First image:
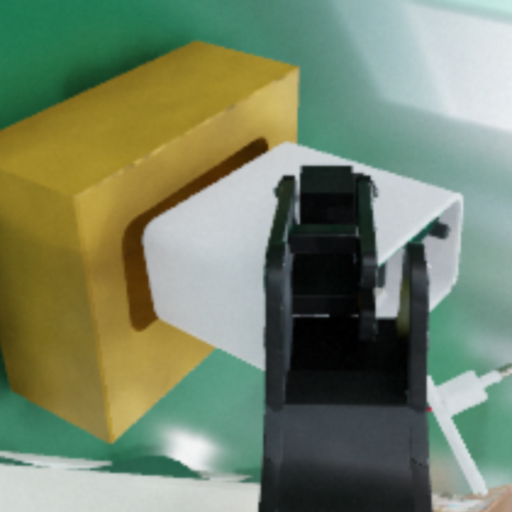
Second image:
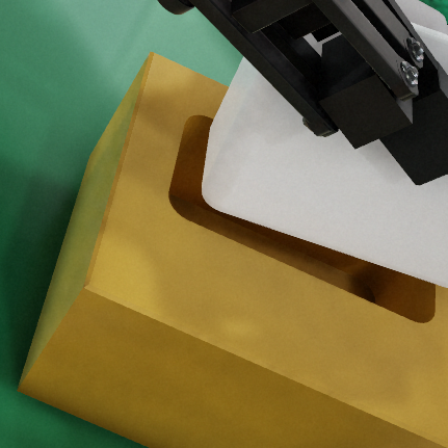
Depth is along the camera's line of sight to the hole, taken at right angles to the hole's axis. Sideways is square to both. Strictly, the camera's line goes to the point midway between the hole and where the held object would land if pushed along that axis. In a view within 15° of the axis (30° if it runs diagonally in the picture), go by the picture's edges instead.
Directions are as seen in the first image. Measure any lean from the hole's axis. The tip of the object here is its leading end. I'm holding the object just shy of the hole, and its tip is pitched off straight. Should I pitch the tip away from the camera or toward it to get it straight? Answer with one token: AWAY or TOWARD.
TOWARD
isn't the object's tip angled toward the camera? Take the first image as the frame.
no
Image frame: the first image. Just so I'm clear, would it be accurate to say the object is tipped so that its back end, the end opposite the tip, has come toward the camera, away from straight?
Yes
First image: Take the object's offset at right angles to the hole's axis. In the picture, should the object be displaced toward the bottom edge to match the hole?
Yes
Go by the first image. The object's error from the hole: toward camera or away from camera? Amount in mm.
Away from camera, 2 mm.
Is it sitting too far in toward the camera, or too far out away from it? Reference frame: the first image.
Too far out away from it
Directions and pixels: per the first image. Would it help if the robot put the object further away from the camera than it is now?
No
